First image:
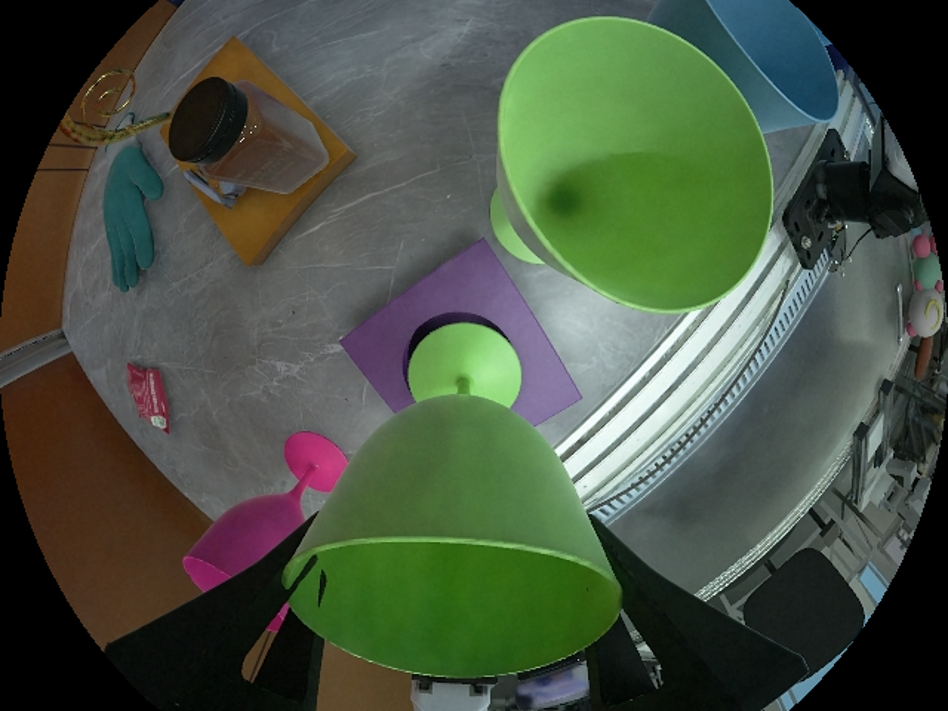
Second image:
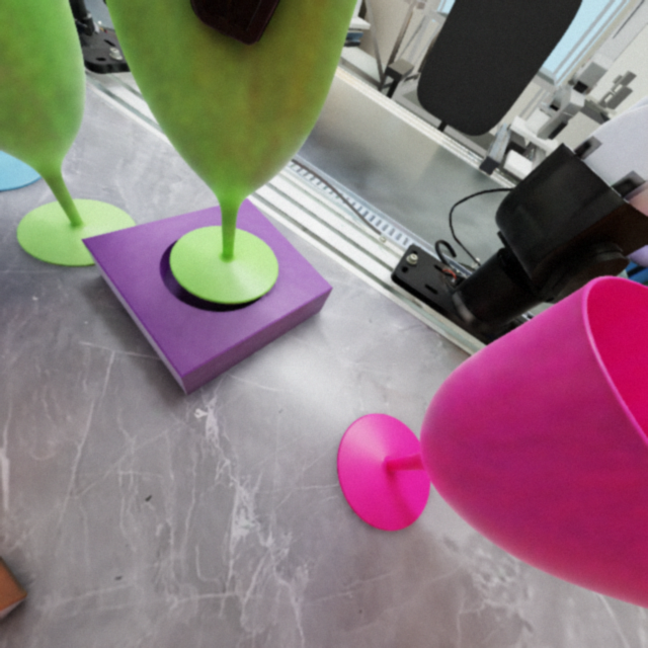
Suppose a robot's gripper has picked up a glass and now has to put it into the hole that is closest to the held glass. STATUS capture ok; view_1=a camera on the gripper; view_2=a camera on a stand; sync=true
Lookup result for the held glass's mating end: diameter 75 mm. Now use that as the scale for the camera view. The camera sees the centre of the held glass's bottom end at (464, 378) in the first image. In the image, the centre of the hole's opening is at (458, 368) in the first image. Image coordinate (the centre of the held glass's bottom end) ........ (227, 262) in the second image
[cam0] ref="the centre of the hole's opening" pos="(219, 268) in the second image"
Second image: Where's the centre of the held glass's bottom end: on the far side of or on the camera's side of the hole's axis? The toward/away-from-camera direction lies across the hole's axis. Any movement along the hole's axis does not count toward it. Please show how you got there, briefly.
The second image: leading end at (227, 262), hole at (219, 268)
The first image: leading end at (464, 378), hole at (458, 368)
Let g be the gap along the axis, d the offset away from the second image's camera, and s the offset to the right in the second image
s ≈ 5.7 mm
In the second image it looks 4.2 mm out along the axis: 0.66 g + 0.75 d - 0.02 s = 4.2
In the first image it looks 4.7 mm across the axis (right is positive): 0.99 d + 0.16 s = 4.7
Solving: g = 2.2 mm, d = 3.8 mm
Final answer: far side
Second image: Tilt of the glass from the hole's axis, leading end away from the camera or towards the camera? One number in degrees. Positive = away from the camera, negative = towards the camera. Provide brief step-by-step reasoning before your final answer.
If it were straight, the glass would be seen about 42° from end-on
It's seen about 43° from end-on
Its back end leans 43 - 42 = 1° away from the camera, so its leading end points towards the camera
Final answer: -1
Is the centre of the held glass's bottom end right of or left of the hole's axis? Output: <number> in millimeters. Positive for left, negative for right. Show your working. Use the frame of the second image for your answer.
Leading end at (227, 262), hole at (219, 268)
Gap along the axis ≈ 2.2 mm
Pushed straight in, it lands at (227, 264)
Its miss has a component of 8.2 px right
Scale that way ≈ 1.44 px/mm
Offset = 8.2 / 1.44 = 5.7 mm
Final answer: -5.7
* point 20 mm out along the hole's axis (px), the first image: (457, 380)
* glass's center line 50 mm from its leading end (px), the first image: (462, 414)
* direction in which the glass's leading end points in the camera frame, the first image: [0.00, -0.32, 0.95]
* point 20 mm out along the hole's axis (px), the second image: (219, 248)
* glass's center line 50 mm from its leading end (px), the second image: (229, 204)
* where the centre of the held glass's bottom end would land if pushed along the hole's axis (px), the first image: (464, 376)
